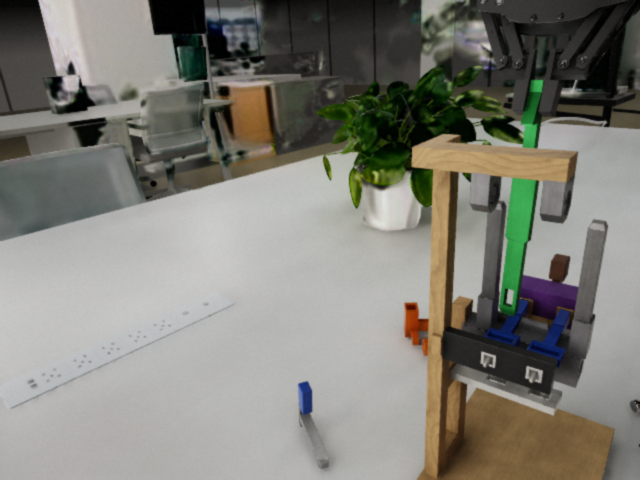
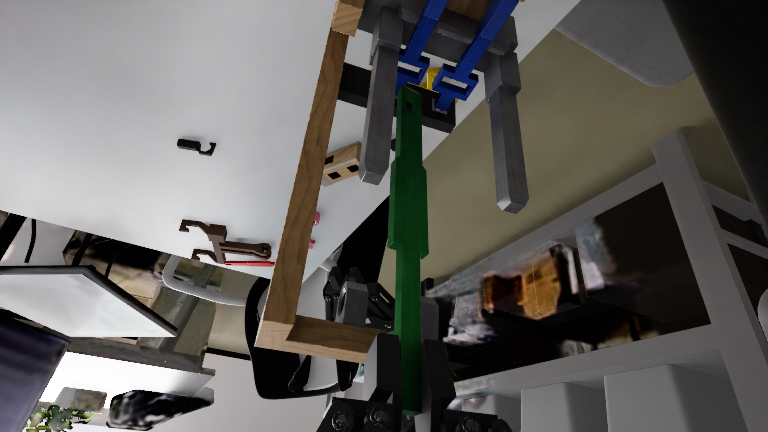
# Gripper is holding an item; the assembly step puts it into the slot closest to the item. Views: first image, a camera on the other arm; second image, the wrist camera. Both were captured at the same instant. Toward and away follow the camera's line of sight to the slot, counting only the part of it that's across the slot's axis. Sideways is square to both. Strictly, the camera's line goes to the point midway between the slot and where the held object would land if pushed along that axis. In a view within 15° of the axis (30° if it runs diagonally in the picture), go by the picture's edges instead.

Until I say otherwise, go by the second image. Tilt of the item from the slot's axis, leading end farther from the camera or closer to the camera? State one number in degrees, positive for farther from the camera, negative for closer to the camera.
5.8
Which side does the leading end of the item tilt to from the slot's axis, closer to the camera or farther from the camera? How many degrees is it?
Farther, 5.8 degrees
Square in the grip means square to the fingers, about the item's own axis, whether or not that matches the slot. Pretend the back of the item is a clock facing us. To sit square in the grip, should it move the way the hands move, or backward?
It should move backward, 9.1°.
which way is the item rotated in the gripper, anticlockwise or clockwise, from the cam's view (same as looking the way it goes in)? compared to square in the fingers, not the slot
clockwise
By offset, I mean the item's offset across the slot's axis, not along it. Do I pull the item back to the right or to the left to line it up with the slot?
left
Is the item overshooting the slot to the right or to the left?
right
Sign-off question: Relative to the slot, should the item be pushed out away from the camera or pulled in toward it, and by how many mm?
Out away from the camera, 2.1 mm
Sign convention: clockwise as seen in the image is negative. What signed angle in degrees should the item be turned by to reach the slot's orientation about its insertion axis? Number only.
9.9
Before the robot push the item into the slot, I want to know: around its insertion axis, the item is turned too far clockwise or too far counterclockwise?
Too far clockwise
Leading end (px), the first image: [507, 314]
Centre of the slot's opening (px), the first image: [501, 336]
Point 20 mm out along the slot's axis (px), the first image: [504, 313]
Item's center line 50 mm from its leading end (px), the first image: [516, 248]
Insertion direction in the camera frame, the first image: [0.06, 0.92, 0.38]
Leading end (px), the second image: [409, 89]
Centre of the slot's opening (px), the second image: [405, 69]
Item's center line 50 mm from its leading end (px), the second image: [408, 155]
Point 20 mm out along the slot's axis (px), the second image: [404, 94]
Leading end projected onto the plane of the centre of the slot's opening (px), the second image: [410, 66]
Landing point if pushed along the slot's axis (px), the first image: [505, 335]
